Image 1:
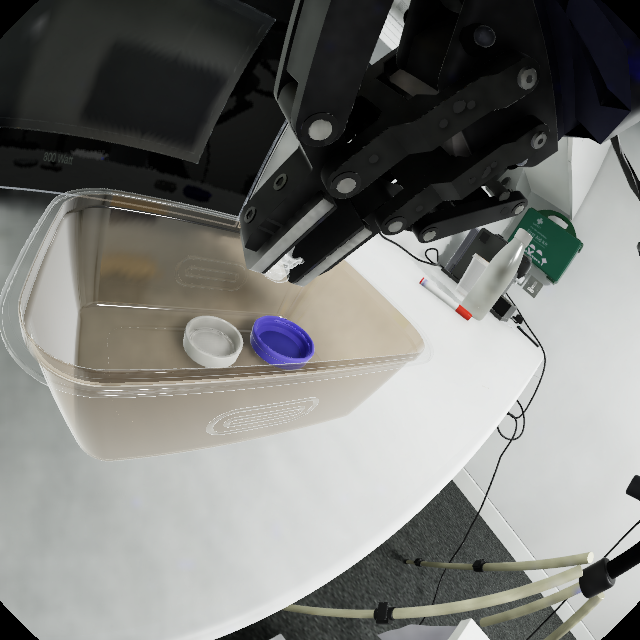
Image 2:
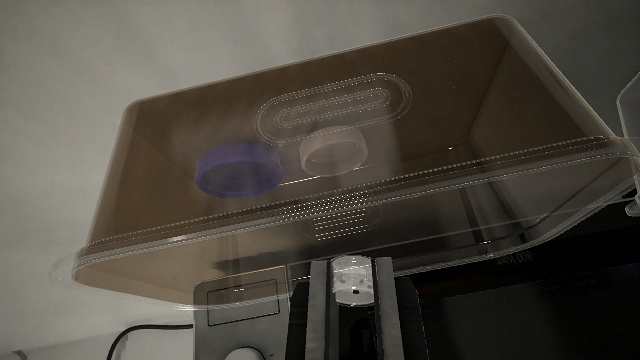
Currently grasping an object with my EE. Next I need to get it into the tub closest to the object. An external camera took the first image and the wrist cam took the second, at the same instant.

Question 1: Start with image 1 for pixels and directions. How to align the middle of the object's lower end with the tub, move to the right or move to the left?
Left
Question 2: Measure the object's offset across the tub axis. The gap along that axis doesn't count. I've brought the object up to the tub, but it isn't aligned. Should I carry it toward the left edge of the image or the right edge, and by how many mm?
The left edge, 2 mm
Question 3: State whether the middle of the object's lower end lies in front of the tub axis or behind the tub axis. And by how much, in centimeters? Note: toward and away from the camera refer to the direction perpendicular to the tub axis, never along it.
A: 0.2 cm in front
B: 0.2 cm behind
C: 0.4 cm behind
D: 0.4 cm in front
D
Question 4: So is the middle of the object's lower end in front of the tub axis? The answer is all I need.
Yes
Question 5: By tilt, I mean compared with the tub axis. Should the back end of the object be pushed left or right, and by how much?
Left, 17°
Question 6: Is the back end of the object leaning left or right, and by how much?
Right, 17°
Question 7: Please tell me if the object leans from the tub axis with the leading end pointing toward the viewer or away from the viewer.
Away
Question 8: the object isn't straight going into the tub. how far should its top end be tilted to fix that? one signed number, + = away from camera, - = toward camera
+4°
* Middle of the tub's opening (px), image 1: x=260, y=266
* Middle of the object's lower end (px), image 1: x=266, y=265
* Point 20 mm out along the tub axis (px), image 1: x=281, y=222
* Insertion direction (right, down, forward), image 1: [-0.47, 0.76, 0.44]
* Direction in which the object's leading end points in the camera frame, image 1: [-0.70, 0.58, 0.41]
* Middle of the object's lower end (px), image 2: x=354, y=264
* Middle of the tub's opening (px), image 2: x=352, y=259
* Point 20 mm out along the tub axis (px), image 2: x=363, y=316
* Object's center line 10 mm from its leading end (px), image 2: x=353, y=292
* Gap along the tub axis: 0.3 cm
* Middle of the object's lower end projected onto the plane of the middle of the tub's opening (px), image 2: x=352, y=256
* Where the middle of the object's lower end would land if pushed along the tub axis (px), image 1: x=263, y=272
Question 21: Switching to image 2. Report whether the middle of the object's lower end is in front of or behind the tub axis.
In front
